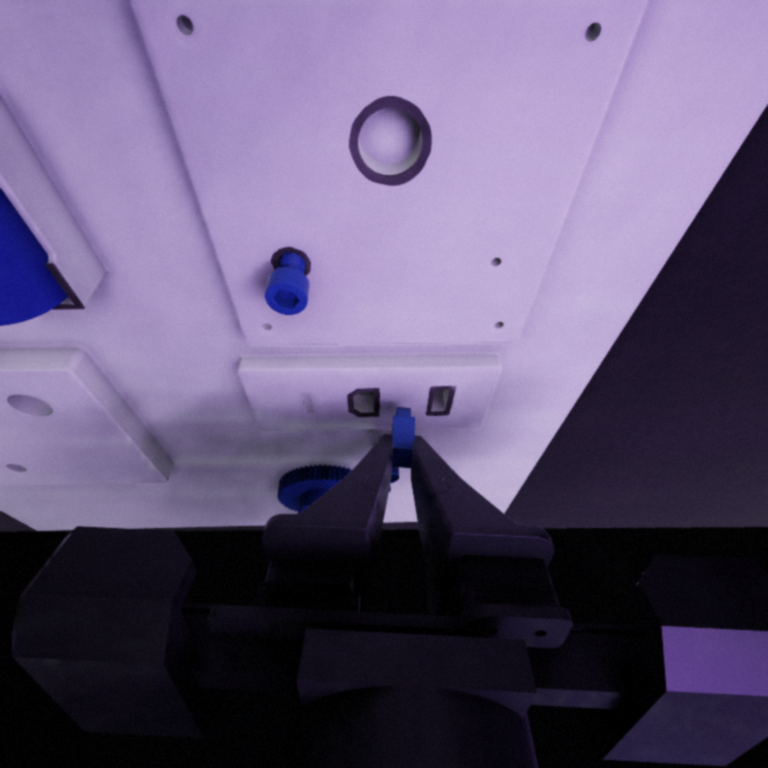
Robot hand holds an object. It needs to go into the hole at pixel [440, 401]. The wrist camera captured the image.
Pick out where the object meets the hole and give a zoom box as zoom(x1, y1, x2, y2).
zoom(320, 350, 470, 500)
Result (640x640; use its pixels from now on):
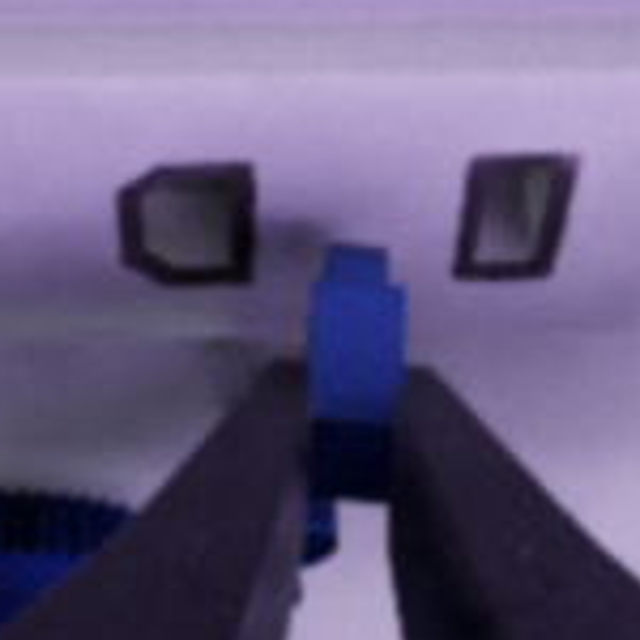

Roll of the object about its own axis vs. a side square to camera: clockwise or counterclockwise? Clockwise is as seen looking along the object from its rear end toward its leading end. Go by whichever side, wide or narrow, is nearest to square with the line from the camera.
clockwise

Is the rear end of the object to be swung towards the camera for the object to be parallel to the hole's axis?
no

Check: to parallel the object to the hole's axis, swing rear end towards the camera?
no
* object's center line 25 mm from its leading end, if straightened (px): (362, 522)

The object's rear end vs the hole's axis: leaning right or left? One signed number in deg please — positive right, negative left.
-1
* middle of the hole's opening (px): (513, 220)

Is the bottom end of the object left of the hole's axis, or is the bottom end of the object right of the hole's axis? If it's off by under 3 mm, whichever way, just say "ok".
left

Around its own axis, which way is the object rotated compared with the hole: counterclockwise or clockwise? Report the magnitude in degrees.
clockwise, 3 degrees
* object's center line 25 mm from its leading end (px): (349, 456)
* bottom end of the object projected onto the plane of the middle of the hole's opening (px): (343, 234)
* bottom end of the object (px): (348, 316)
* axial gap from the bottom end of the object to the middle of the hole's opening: 11.1 mm
